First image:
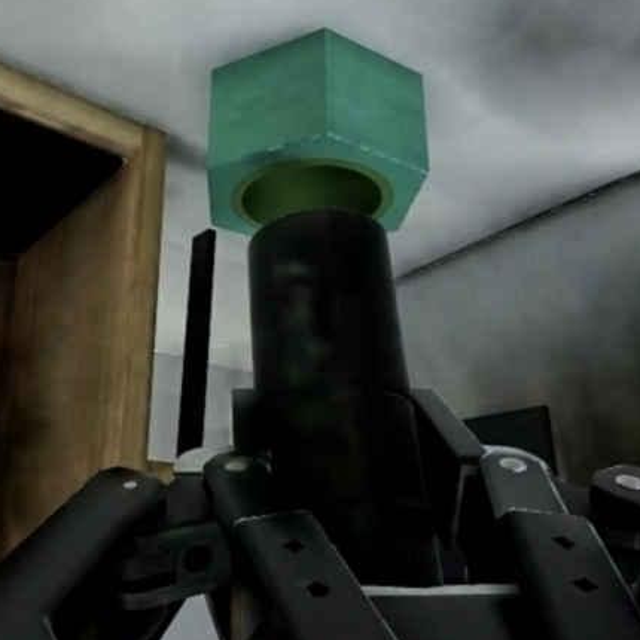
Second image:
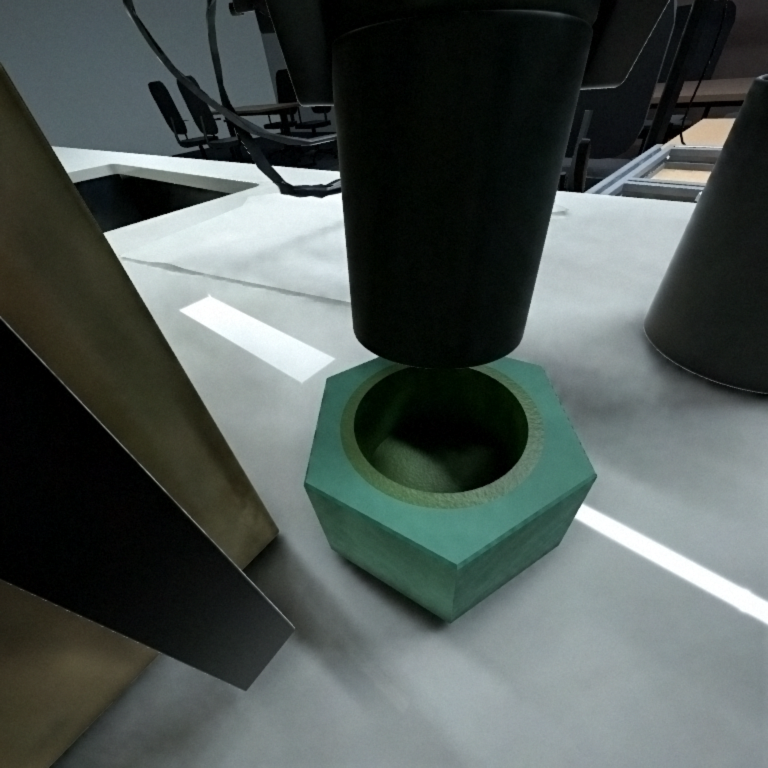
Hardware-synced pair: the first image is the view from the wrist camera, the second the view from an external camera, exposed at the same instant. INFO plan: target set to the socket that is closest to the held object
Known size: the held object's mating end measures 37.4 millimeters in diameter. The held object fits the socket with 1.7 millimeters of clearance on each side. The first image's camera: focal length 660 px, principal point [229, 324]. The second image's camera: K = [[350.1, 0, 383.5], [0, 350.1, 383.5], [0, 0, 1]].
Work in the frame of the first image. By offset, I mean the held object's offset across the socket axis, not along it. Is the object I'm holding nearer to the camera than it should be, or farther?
It's nearer than it should be.
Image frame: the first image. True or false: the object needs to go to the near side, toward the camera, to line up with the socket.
False
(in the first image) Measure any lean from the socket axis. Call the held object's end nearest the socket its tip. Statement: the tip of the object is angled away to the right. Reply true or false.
false
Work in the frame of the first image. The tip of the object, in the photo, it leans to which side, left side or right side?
left
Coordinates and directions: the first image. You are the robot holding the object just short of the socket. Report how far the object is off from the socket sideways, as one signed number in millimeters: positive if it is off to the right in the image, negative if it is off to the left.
+1.5 mm
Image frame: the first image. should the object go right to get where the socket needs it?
no
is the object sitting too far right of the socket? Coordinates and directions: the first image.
yes
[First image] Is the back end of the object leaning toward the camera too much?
Yes
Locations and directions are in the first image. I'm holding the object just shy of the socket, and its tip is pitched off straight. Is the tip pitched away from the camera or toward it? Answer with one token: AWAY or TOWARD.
AWAY
